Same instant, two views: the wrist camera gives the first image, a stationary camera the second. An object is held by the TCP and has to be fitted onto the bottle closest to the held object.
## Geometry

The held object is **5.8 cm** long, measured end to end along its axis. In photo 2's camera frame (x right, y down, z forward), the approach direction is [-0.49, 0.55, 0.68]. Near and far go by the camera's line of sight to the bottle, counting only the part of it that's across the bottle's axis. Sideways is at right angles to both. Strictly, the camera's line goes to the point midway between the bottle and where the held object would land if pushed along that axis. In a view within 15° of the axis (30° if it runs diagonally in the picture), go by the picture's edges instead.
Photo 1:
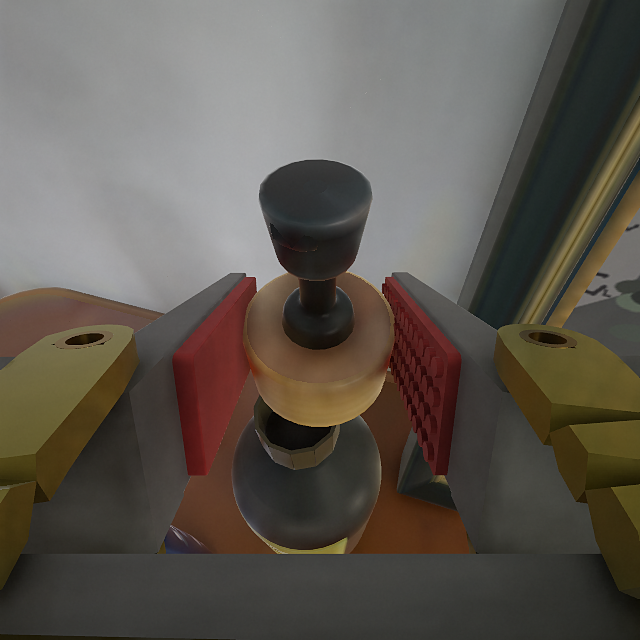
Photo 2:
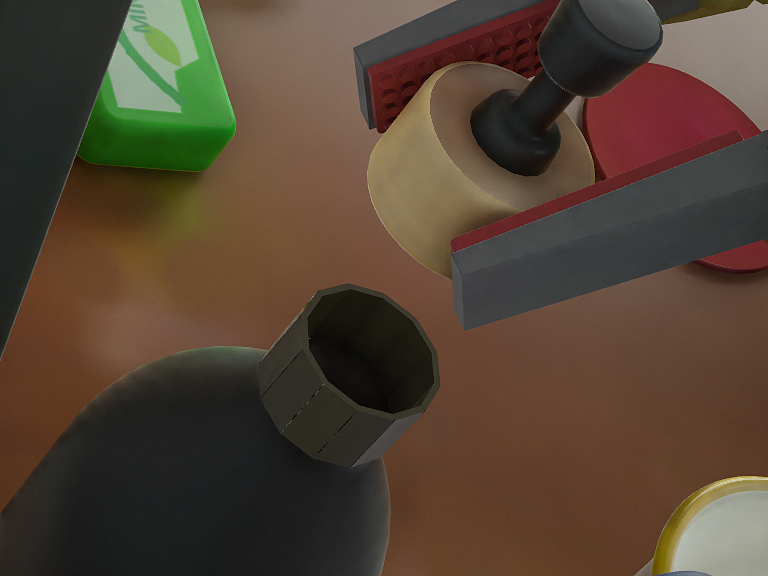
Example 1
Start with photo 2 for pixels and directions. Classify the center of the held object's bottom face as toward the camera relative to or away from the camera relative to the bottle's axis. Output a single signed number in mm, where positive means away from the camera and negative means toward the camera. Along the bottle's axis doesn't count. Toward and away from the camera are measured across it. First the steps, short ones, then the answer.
Photo 2: lower end at [451, 209], bottle at [371, 351]
Photo 1: lower end at [319, 365], bottle at [296, 410]
Let g be the gap along the axis, d the offset away from photo 2's camera, and s the offset to the right in photo 2
s ≈ -6.8 mm
In photo 2 it looks 29.9 mm out along the axis: 0.72 g + 0.69 d + 0.01 s = 29.9
In photo 1 it looks 10.9 mm out along the axis: 0.41 g - 0.85 d - 0.34 s = 10.9
Solving: g = 35.1 mm, d = 6.8 mm
Final answer: 6.8
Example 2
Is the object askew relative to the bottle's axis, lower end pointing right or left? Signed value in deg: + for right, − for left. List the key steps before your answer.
Lower end at [451, 209]
50 mm back along its center line: [594, 40]
If it were straight, that would be at [597, 43]
The difference has a component of 4.1 px left
At about 5.74 px/mm, that's 4.1 / 5.74 = 0.7 mm
Its back end leans asin(0.7 / 50) = 1° that way, so its lower end points right
Final answer: 1
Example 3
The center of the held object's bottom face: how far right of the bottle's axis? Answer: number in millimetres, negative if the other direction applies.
-6.8
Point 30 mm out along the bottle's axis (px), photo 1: [288, 369]
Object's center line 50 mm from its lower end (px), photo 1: [316, 225]
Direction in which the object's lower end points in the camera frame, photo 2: [-0.48, 0.56, 0.67]
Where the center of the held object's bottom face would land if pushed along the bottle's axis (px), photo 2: [361, 310]
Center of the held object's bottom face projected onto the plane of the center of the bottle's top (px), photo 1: [322, 414]
